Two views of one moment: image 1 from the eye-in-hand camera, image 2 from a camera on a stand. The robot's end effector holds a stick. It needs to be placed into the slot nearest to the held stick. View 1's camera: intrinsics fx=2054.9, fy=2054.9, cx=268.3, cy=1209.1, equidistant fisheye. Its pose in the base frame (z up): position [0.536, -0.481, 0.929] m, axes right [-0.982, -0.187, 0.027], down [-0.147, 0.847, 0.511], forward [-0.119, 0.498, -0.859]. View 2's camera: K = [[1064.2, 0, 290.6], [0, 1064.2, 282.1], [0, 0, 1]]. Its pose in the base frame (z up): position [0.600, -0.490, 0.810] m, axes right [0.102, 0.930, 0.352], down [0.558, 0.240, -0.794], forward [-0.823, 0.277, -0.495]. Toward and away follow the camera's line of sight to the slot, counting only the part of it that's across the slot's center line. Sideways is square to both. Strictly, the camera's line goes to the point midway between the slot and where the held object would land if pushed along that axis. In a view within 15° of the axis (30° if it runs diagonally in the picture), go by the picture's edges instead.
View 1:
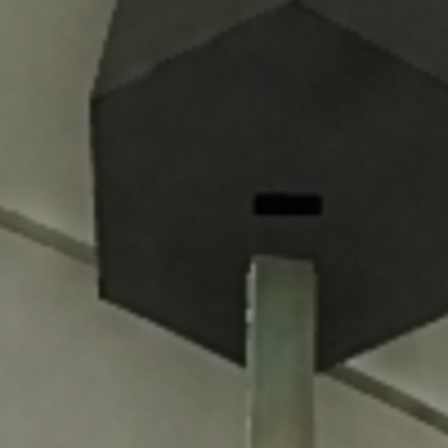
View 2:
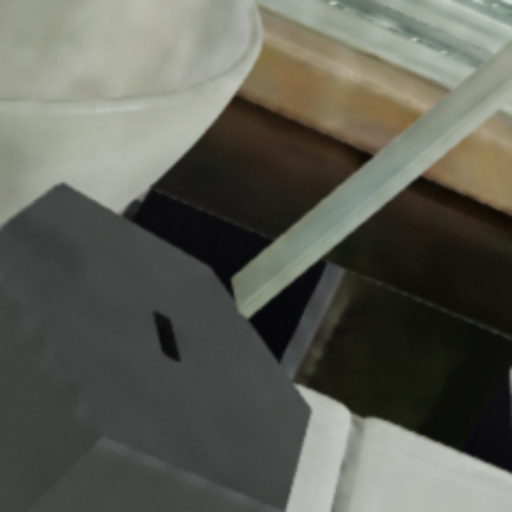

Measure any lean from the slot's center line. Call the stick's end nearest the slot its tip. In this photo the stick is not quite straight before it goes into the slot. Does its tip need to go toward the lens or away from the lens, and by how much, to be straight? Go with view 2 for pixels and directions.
Away from the lens, 4°
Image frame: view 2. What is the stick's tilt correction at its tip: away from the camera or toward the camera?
The tip needs 4° away from the camera.
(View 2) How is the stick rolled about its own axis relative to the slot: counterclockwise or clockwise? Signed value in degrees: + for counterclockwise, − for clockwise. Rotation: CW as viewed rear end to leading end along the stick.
-8
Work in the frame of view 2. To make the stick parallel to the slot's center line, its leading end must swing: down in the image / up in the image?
down
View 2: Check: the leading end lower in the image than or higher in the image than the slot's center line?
lower
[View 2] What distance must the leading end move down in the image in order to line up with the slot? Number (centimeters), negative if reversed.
-0.2
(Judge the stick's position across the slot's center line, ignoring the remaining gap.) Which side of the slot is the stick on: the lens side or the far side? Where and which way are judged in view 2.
the far side
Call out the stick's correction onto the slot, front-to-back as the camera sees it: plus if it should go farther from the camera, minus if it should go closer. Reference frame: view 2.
-1 mm
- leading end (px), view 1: [282, 265]
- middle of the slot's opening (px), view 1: [287, 205]
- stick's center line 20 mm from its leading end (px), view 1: [280, 412]
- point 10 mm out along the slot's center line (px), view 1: [285, 258]
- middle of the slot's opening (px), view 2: [166, 335]
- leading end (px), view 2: [239, 298]
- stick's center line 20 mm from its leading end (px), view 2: [428, 138]
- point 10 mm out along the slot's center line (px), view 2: [246, 255]
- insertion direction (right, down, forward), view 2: [-0.68, 0.66, 0.33]
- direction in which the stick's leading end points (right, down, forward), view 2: [-0.74, 0.62, 0.26]
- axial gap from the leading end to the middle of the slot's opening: 0.7 cm
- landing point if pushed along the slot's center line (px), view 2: [188, 348]
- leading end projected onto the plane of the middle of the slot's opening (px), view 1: [283, 230]
